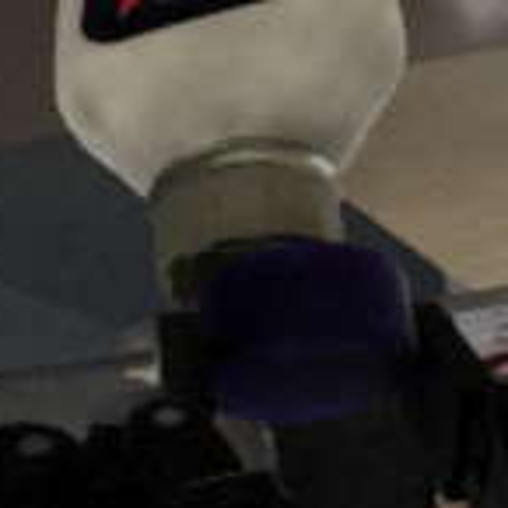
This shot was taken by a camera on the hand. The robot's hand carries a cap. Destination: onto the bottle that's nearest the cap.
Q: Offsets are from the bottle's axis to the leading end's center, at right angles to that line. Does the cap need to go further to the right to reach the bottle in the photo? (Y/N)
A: N
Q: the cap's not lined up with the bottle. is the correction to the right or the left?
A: to the left
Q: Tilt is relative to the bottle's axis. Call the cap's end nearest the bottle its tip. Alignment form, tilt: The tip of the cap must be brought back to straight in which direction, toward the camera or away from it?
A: The tip must be brought back 4° toward the camera.
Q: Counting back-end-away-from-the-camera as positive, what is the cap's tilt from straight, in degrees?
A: -4 degrees
